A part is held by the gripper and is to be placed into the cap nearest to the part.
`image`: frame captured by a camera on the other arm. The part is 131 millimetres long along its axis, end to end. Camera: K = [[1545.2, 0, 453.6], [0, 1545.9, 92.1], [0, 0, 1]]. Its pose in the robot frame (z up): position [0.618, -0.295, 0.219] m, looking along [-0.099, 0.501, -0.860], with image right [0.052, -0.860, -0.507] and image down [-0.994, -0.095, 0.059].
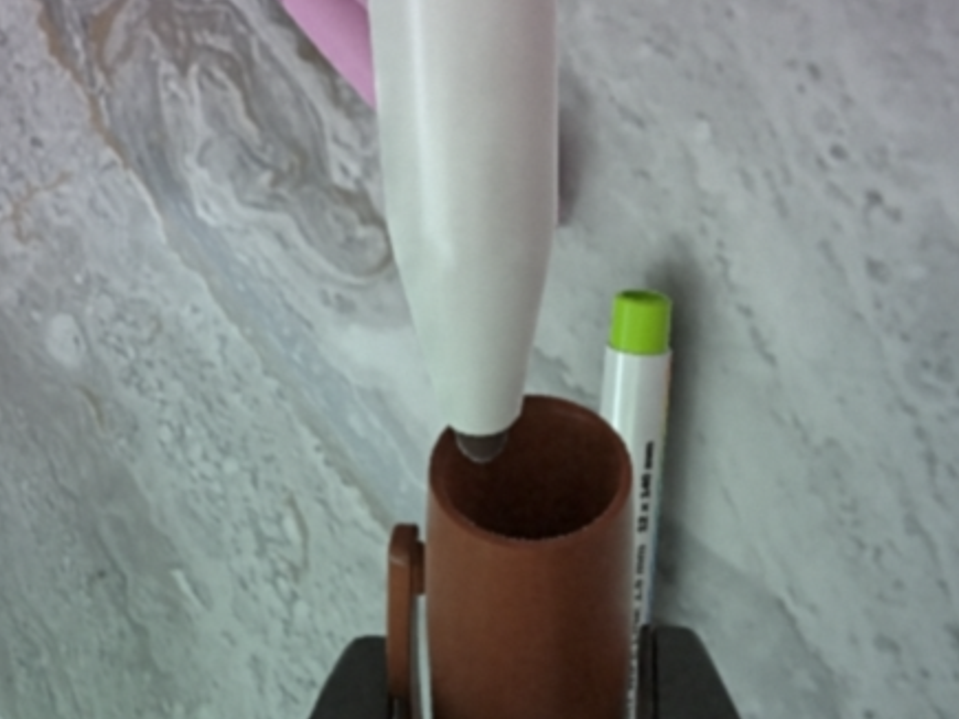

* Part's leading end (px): (482, 457)
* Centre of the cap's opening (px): (530, 466)
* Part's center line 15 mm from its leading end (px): (469, 172)
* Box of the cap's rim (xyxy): [441, 401, 620, 537]
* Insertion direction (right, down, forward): [0.02, 0.83, 0.56]
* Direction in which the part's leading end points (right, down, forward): [0.05, 0.94, 0.34]
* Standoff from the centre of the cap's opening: 5 mm
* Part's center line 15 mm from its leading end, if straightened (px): (478, 215)
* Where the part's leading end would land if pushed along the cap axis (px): (484, 525)

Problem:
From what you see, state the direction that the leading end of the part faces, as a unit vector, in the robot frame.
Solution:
[-0.96, 0.04, -0.26]

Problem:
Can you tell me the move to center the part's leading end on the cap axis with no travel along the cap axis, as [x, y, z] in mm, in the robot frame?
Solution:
[2.0, -0.3, -4.1]

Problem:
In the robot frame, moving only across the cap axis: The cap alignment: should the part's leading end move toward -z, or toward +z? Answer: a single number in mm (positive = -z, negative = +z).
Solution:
4

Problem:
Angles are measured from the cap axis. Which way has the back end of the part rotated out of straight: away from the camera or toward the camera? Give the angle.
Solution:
Away from the camera, 14°

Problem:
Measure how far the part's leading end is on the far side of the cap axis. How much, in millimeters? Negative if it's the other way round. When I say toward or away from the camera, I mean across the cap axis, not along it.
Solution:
-4

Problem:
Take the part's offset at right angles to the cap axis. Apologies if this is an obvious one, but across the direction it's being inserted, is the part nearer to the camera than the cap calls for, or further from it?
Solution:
nearer

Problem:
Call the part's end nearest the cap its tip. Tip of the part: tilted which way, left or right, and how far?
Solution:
2° to the right
